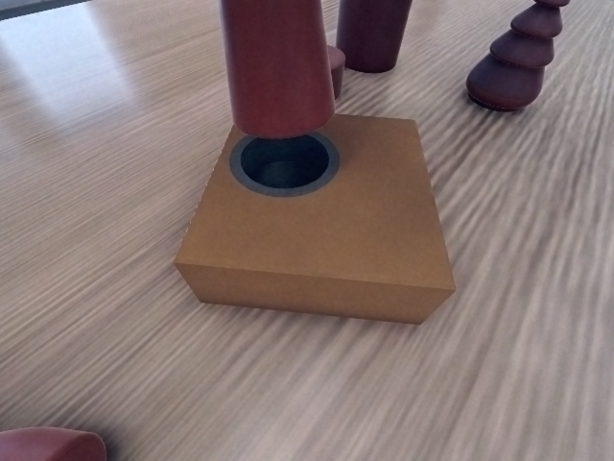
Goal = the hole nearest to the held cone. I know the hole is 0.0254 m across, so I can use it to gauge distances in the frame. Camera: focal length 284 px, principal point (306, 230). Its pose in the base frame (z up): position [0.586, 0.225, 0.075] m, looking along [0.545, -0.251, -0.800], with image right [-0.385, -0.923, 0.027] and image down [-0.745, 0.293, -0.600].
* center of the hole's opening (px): (285, 157)
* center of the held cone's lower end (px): (284, 112)
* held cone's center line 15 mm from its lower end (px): (274, 37)
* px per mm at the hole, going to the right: 3.5
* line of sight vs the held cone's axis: 65°
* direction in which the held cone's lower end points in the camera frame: [0.07, 0.66, 0.75]
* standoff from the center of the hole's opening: 16.2 mm
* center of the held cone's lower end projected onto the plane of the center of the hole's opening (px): (286, 165)
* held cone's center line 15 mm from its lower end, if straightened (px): (281, 39)
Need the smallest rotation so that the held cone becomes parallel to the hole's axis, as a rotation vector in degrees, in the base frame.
[3, -6, 0]
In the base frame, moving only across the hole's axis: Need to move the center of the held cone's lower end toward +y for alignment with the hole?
no
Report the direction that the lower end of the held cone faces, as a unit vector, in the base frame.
[-0.11, -0.06, -0.99]
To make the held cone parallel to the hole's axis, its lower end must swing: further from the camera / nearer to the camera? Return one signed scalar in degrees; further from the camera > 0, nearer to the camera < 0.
5
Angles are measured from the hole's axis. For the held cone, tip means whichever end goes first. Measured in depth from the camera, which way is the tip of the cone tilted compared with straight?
Toward the camera
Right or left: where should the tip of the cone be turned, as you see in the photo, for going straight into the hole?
left
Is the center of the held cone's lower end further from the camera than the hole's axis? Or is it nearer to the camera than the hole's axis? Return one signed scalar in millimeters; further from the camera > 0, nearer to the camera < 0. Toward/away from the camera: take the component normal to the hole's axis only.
-3.8
